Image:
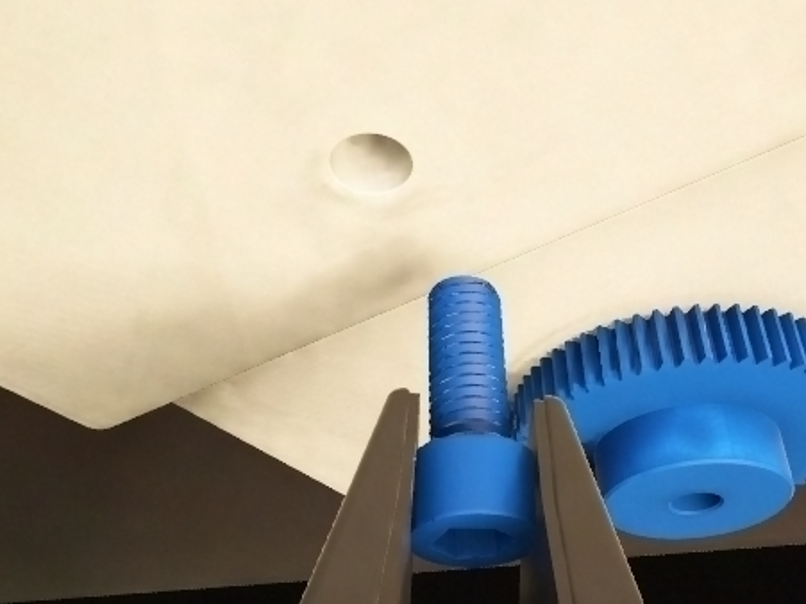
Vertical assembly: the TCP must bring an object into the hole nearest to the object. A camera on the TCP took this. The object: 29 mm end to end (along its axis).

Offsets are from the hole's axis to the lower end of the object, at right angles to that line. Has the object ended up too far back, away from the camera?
Yes
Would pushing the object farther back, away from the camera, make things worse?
Yes
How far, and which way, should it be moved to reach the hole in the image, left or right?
10.4 mm left
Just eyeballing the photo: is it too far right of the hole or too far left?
It's too far right.
